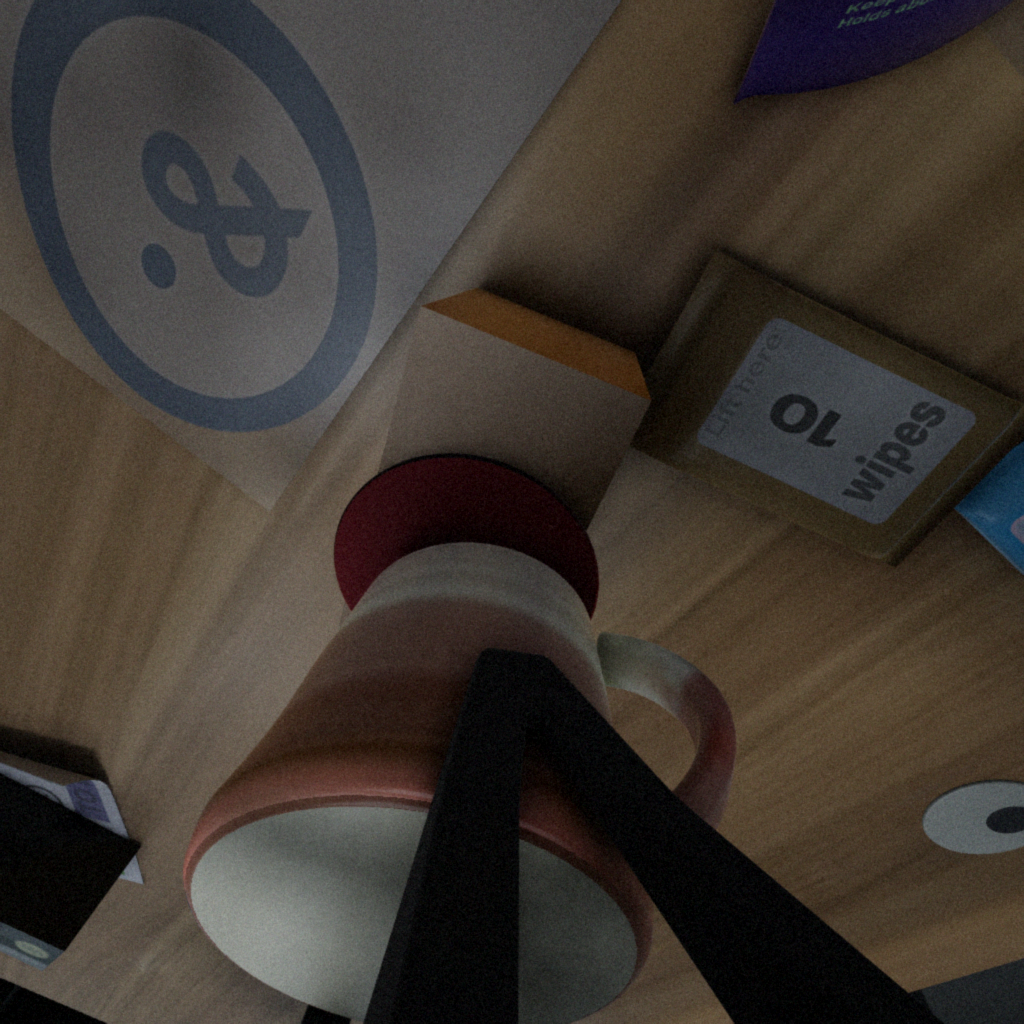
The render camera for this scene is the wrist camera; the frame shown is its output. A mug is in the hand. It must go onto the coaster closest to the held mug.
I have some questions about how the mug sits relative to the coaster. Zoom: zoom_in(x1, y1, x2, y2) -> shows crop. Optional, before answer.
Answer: zoom_in(160, 280, 780, 900)
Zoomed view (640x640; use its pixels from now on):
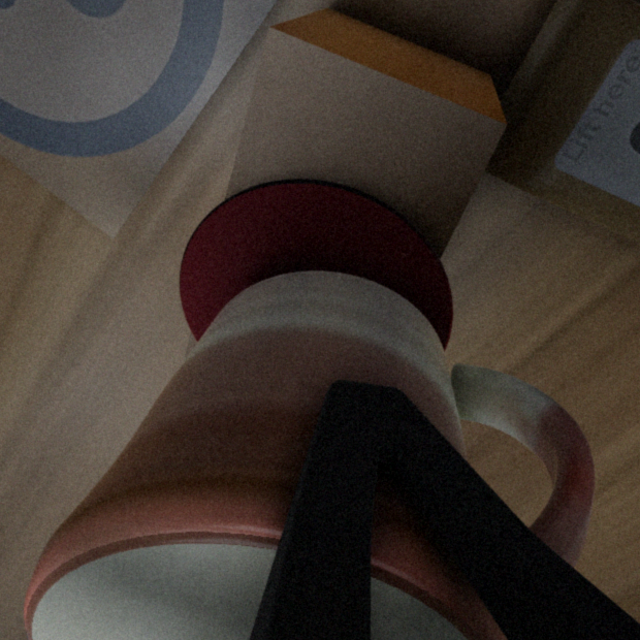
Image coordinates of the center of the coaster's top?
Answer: [312, 312]
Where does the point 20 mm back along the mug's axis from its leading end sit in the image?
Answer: [316, 418]
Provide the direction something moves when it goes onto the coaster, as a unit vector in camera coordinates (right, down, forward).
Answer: [0.13, -0.45, 0.88]
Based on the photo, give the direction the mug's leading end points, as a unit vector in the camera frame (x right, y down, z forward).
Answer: [0.08, -0.47, 0.88]
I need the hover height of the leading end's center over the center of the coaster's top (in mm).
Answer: 13 mm
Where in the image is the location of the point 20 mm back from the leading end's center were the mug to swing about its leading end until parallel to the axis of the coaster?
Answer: [312, 417]
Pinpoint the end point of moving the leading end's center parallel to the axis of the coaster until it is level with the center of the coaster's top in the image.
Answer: [334, 343]
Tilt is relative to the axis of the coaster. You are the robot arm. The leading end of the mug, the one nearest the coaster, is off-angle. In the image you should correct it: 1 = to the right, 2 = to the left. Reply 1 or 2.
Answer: 1
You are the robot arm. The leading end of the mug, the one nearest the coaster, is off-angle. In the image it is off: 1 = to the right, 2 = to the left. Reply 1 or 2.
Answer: 2
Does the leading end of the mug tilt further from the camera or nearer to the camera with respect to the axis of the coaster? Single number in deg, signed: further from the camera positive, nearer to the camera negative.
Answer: 0
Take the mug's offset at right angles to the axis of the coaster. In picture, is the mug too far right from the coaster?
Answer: Yes
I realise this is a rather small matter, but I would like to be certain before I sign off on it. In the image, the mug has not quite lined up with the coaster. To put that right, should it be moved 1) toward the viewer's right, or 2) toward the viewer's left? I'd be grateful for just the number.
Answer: 2
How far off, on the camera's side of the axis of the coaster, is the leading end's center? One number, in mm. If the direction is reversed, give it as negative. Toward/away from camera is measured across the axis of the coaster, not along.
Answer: -9
